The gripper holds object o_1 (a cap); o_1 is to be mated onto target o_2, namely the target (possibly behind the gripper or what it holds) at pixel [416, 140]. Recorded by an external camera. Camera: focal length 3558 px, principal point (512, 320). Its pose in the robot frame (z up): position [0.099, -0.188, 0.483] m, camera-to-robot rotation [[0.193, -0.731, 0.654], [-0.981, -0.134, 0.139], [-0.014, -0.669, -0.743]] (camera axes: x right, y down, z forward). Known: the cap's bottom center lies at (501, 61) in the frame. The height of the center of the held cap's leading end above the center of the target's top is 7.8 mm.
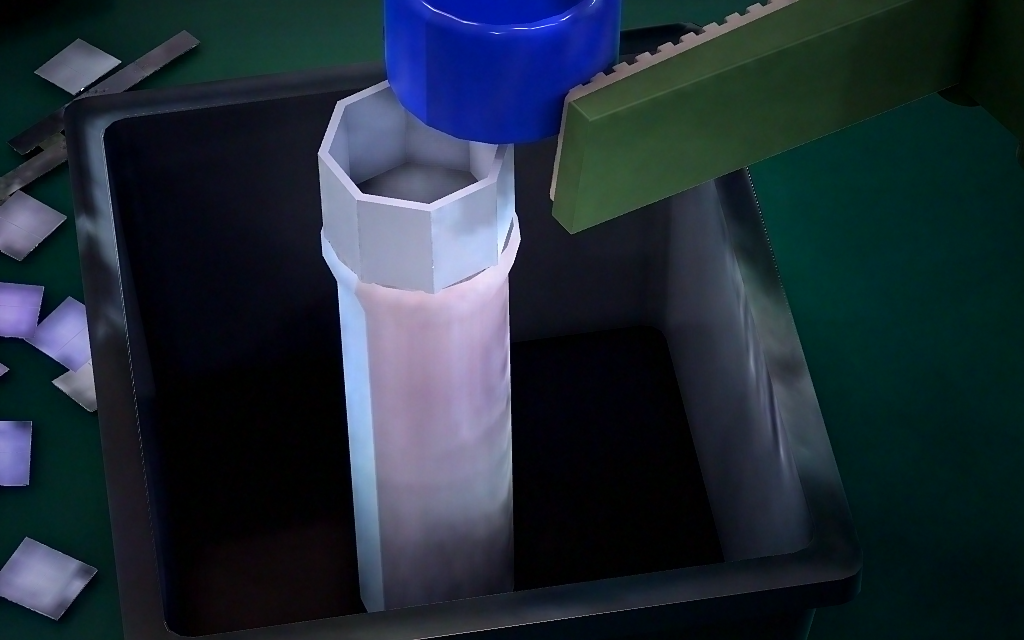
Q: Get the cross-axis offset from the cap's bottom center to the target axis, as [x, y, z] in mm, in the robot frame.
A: [-10.7, 10.8, 0.0]
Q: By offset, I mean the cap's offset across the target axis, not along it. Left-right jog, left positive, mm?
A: 13 mm
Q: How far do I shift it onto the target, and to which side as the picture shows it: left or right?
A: 13 mm to the left
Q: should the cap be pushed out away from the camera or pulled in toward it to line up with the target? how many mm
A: pulled in toward the camera, 8 mm
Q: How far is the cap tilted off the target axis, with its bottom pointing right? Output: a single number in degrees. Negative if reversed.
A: -1.4
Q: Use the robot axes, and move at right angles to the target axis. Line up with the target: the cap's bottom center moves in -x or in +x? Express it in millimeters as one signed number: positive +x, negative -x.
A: -11
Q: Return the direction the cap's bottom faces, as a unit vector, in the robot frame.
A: [0.00, 0.02, -1.00]
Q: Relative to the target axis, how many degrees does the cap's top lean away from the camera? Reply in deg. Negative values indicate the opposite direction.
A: 0.0
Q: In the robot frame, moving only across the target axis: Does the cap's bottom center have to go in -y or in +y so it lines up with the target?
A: +y
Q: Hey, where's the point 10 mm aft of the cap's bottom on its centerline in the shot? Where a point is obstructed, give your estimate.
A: (502, 11)
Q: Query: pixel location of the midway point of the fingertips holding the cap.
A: (497, 72)
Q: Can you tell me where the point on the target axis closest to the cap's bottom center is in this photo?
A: (414, 103)
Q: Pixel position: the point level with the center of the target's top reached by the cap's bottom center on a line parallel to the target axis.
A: (502, 99)
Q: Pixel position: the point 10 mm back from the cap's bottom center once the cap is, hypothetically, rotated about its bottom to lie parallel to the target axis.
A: (500, 11)
